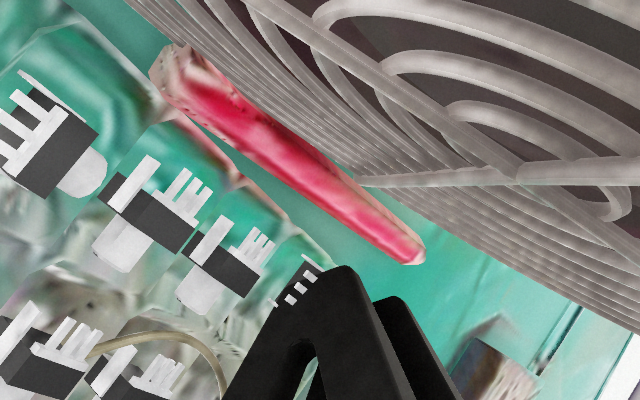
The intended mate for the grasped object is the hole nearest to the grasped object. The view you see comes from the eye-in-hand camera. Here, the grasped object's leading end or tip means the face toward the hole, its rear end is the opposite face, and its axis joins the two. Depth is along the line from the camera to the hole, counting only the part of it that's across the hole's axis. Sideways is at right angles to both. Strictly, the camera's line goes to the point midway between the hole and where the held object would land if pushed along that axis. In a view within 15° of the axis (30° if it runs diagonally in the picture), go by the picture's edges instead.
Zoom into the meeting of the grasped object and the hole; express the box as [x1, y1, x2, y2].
[120, 110, 410, 400]
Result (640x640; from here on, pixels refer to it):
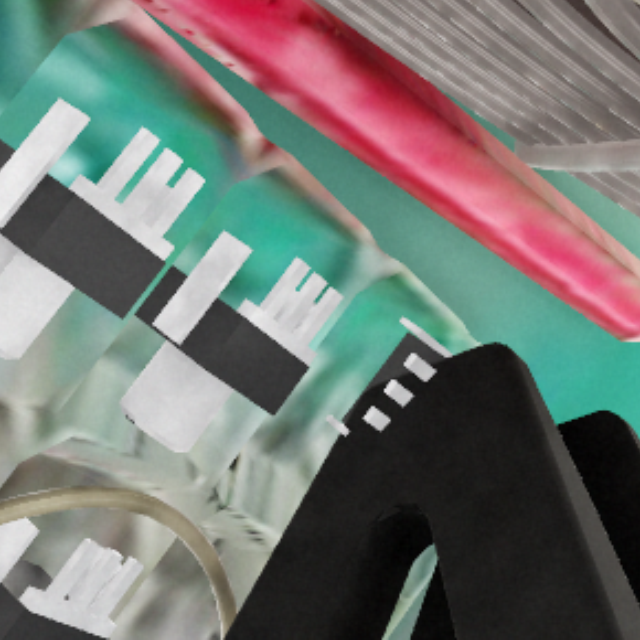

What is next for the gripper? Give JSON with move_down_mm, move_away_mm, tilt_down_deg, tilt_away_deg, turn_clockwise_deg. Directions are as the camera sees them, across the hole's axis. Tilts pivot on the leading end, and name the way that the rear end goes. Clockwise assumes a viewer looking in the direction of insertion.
{"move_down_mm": 3.5, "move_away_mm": 0.2, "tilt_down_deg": -2, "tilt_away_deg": 15, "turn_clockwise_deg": 0}

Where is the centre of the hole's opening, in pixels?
(352, 409)

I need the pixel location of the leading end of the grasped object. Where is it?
(390, 388)

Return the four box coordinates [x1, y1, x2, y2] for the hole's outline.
[214, 258, 469, 549]

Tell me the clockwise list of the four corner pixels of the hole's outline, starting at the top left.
(386, 258), (469, 343), (320, 549), (214, 487)

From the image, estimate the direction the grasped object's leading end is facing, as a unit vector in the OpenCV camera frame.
[-0.56, -0.29, 0.78]

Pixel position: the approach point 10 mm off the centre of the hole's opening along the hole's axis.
(431, 467)

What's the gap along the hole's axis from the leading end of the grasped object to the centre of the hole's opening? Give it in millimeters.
2.2 mm

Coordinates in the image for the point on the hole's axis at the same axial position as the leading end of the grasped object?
(368, 421)

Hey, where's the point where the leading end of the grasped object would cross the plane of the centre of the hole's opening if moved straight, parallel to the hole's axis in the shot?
(373, 376)
